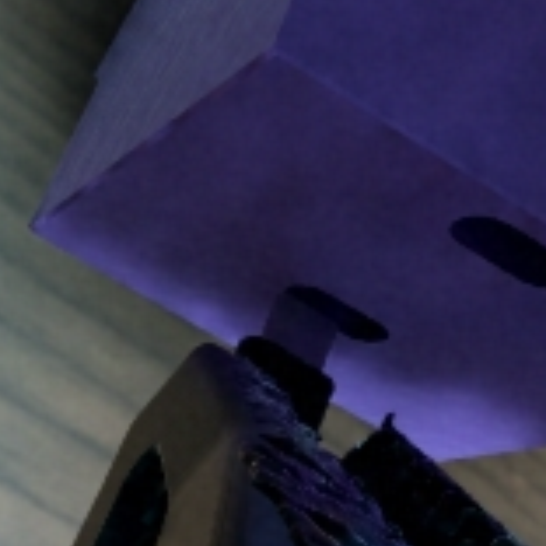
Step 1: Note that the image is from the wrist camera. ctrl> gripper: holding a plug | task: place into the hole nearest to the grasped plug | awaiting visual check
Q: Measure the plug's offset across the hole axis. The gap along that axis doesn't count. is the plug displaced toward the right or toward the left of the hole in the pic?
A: toward the left
